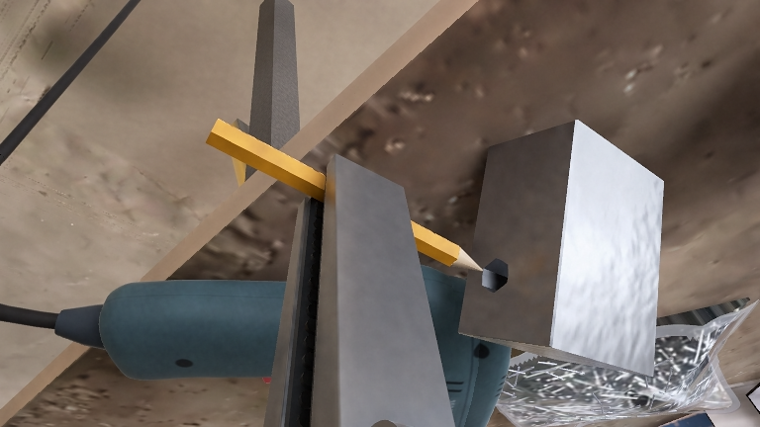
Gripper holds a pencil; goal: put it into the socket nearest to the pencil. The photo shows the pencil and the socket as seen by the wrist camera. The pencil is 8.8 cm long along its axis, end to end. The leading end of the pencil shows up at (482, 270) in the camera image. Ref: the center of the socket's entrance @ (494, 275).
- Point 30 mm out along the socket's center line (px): (422, 247)
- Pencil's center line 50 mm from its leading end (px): (344, 199)
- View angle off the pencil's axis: 55°
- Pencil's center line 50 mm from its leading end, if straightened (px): (347, 219)
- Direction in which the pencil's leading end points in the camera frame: [0.83, 0.43, 0.35]
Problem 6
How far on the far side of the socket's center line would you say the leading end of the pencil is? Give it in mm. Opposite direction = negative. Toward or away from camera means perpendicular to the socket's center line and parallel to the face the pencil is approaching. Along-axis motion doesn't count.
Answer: 1.6
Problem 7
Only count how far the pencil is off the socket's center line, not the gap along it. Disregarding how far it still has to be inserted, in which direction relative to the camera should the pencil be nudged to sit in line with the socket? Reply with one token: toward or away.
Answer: toward
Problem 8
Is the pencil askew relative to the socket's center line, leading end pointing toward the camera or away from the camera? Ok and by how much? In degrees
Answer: Toward, 9°
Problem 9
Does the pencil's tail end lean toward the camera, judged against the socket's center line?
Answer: No
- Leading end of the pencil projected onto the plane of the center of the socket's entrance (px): (491, 274)
